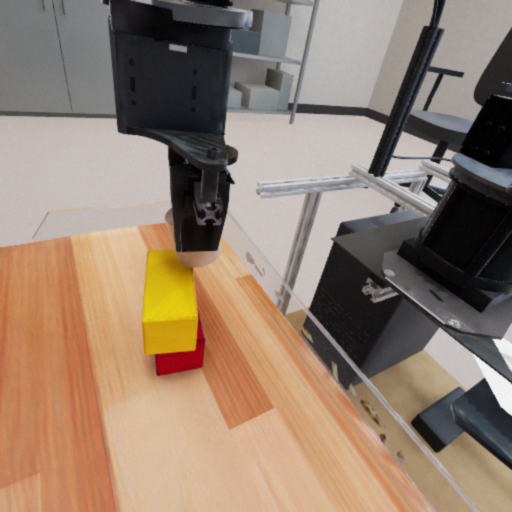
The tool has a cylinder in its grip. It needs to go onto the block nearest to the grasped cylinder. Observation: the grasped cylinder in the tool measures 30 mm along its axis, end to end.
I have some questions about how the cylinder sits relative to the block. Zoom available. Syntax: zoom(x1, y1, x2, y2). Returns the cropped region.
zoom(90, 170, 300, 380)
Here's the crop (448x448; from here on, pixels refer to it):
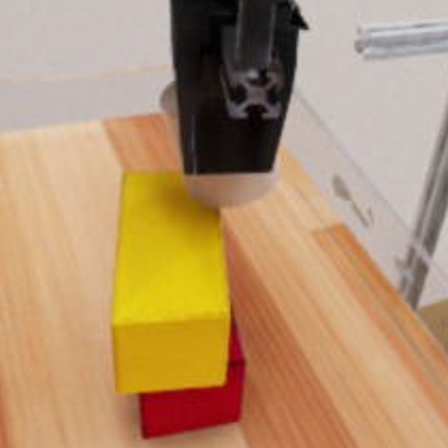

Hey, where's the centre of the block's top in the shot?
(170, 233)

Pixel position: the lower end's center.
(233, 176)

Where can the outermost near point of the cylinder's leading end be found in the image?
(234, 207)

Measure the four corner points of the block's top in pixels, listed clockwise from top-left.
(121, 168), (216, 168), (231, 313), (109, 321)

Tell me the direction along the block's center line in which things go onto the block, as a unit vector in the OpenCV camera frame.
[-0.15, 0.80, 0.59]

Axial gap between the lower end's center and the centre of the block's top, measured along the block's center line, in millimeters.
4.3 mm

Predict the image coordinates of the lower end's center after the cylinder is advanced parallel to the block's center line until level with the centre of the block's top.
(232, 187)

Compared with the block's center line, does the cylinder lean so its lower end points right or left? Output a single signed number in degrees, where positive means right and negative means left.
13

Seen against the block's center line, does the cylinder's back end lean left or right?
Left

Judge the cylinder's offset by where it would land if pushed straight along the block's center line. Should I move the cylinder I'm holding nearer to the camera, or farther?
I should move it nearer.

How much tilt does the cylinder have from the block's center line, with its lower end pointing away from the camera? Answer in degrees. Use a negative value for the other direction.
1
